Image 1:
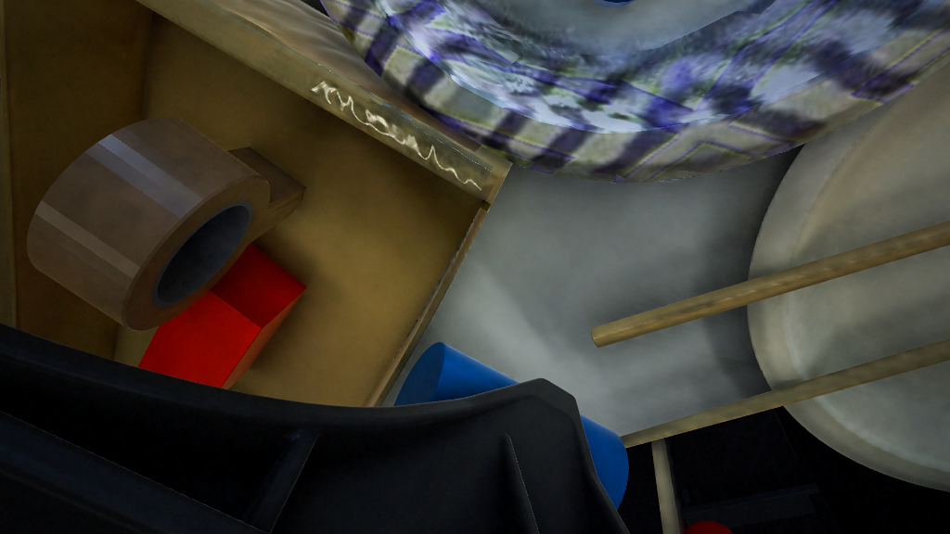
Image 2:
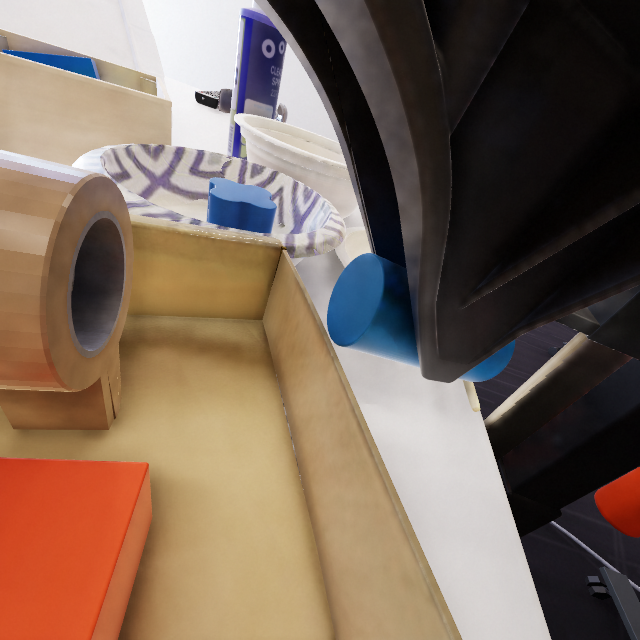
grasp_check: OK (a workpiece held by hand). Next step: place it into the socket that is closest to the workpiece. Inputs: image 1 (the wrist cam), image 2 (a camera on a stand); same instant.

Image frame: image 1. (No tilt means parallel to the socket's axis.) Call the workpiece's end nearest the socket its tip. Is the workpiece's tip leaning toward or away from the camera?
It's leaning toward the camera.

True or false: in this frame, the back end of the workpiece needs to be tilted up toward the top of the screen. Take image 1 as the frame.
False

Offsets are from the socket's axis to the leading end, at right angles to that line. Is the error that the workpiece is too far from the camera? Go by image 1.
No
